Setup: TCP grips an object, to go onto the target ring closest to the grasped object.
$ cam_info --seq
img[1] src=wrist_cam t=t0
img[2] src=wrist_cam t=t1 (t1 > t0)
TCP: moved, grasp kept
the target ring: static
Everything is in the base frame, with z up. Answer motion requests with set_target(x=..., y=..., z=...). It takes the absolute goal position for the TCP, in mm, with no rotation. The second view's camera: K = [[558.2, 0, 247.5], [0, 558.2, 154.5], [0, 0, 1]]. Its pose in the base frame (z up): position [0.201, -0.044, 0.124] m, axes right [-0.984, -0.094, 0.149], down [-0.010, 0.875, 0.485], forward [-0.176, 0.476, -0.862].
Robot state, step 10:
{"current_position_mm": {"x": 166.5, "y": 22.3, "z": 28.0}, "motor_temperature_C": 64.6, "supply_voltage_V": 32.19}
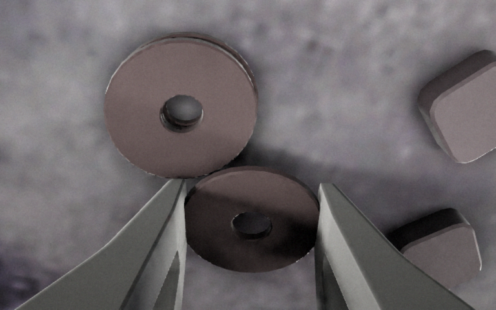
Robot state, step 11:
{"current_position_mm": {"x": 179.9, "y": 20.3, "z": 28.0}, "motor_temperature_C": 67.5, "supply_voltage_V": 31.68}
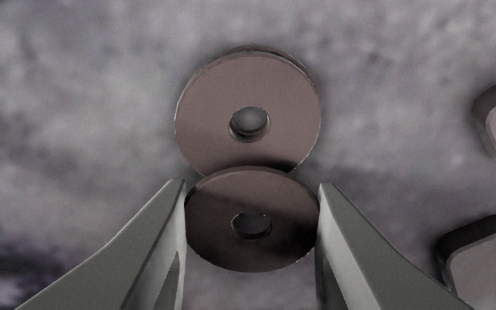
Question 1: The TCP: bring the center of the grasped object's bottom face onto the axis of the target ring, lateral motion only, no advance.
set_target(x=181.4, y=1.0, z=28.0)
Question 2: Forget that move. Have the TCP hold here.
set_target(x=179.9, y=20.3, z=28.0)
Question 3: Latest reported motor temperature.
67.5 C
